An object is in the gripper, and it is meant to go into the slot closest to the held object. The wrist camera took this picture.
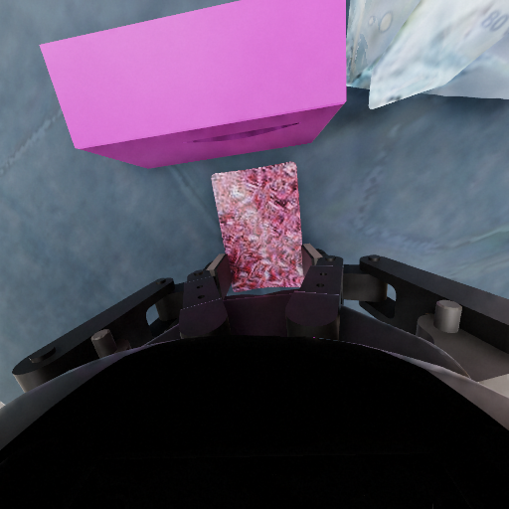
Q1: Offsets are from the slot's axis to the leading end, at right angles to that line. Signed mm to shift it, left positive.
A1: 4.2 mm

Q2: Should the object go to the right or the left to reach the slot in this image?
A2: The left

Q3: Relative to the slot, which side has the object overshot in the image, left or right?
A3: Right

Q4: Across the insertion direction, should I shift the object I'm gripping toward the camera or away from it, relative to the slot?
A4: I should shift it toward the camera.

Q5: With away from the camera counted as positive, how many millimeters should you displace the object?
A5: -27.6 mm

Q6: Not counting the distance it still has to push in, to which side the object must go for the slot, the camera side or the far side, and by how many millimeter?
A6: To the camera side, 27.6 mm.
